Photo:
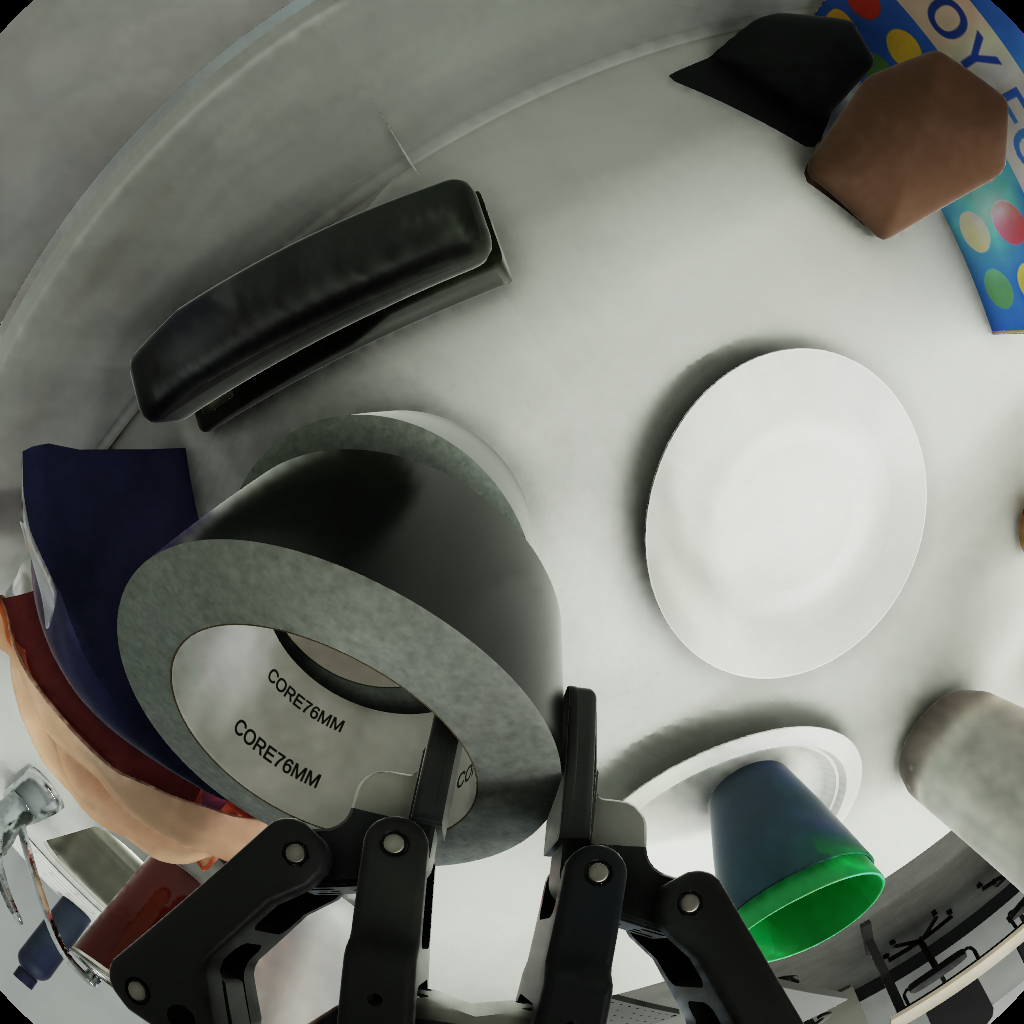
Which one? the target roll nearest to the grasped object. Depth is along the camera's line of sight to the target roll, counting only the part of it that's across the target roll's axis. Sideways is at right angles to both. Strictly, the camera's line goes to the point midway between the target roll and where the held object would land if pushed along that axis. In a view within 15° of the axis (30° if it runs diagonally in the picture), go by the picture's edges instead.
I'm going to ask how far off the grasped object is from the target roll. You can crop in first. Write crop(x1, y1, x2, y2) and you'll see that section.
crop(10, 260, 620, 870)
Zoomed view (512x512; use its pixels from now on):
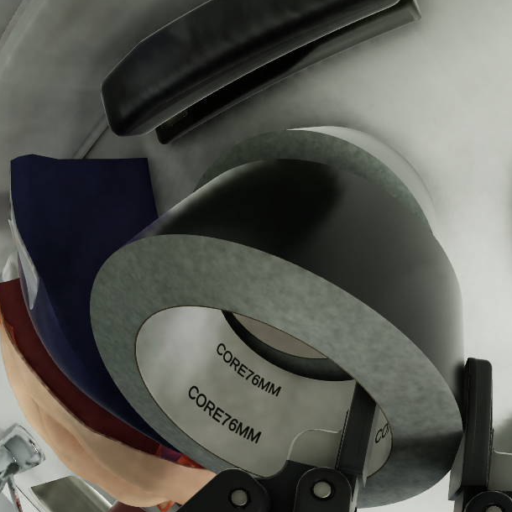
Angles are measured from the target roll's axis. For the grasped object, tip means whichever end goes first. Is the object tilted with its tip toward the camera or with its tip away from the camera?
It's tilted 10° with its tip toward the camera.
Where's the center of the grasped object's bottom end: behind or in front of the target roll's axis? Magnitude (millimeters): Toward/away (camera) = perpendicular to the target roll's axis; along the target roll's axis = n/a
behind, 3 mm
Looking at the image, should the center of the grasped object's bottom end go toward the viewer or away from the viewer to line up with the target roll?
toward
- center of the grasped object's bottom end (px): (305, 309)
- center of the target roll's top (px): (297, 273)
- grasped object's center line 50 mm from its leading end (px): (254, 415)
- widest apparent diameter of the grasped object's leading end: 302 px
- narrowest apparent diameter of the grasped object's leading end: 229 px
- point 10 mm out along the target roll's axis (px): (288, 283)
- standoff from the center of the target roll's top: 11 mm
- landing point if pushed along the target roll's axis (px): (314, 296)
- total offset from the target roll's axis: 11 mm
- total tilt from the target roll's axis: 11°
